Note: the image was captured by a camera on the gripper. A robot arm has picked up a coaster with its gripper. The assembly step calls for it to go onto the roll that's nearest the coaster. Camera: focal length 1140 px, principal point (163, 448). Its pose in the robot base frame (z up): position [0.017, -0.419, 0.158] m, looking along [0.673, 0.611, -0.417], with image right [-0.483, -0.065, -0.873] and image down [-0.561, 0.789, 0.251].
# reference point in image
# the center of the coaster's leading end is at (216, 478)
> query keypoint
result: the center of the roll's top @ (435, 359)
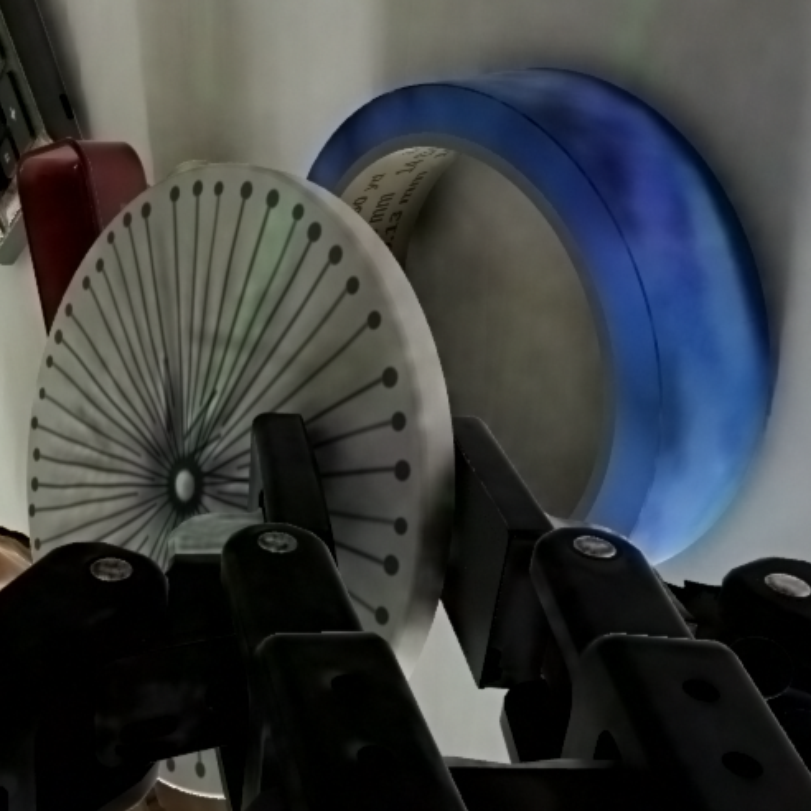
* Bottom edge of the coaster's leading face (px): (249, 790)
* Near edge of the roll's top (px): (644, 290)
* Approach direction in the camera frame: [0.87, -0.25, 0.42]
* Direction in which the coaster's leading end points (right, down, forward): [0.80, 0.02, 0.60]
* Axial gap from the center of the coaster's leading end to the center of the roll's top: 45.2 mm
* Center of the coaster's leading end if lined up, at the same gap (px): (221, 419)
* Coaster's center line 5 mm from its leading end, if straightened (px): (191, 485)
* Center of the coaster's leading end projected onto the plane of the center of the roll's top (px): (423, 414)
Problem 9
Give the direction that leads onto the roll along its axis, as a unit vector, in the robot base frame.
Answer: [0.00, 0.00, -1.00]
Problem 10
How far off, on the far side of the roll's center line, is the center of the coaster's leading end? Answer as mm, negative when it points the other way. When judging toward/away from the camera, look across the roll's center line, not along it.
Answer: +7.7
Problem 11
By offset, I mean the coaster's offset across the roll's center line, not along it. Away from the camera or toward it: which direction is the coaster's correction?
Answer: Toward the camera.
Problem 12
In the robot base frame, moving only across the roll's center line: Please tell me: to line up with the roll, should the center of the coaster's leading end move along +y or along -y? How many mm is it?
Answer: -y, 11.9 mm
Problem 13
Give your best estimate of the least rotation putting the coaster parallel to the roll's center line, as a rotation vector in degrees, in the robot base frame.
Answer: [-19, 0, 0]
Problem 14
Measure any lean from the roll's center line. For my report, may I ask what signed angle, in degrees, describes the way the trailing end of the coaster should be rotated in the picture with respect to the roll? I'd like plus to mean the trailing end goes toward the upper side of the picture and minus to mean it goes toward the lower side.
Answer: -14°
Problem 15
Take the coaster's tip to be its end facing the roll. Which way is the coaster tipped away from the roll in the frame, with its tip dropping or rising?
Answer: dropping
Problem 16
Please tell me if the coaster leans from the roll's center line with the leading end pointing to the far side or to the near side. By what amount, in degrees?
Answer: Far side, 14°
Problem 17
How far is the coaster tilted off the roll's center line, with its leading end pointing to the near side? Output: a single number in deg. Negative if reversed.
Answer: -14
